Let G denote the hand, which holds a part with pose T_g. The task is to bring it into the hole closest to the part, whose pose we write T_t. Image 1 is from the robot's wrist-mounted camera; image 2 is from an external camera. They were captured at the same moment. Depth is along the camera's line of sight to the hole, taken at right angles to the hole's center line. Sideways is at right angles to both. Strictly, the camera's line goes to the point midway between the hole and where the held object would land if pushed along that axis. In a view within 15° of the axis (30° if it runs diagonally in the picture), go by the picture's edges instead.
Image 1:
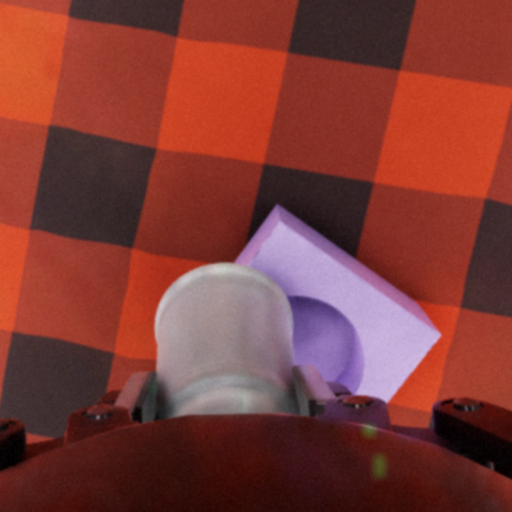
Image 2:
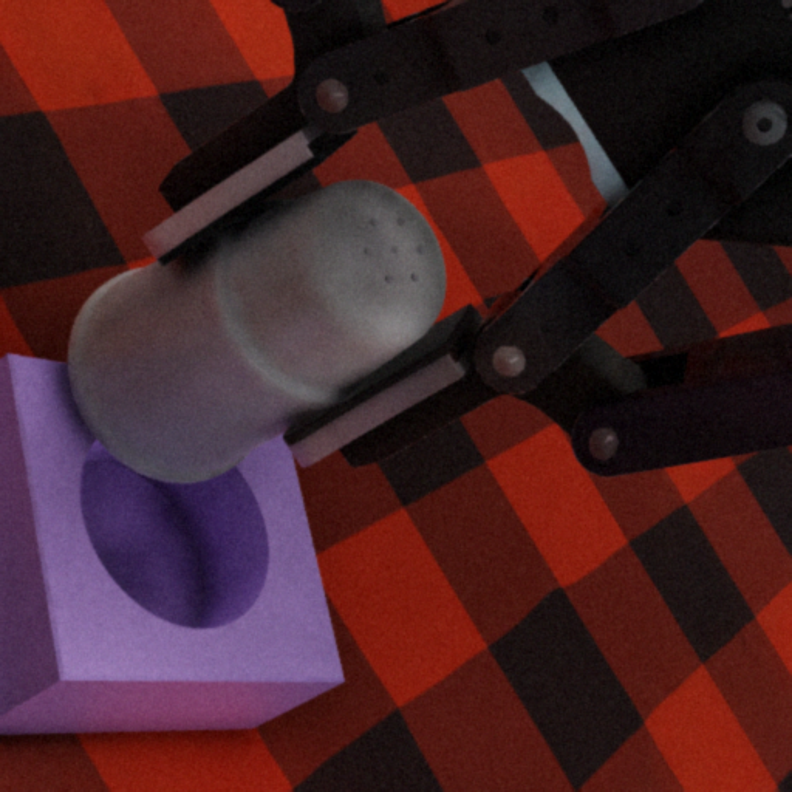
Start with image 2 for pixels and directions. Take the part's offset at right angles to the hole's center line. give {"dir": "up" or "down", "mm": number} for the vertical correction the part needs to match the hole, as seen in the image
{"dir": "down", "mm": 23.6}
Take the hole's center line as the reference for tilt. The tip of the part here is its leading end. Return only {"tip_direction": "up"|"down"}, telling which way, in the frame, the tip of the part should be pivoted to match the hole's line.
{"tip_direction": "down"}
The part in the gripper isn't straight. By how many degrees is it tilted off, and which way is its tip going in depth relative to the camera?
13°, tip away from the camera
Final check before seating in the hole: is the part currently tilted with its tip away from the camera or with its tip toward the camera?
It is tilted with its tip 13° away from the camera.
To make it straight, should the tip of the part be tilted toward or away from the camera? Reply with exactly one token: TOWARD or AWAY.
TOWARD
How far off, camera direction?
13.9 mm too far from the camera.
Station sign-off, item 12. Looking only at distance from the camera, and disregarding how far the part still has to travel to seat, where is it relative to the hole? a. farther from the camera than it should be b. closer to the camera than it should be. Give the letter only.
a
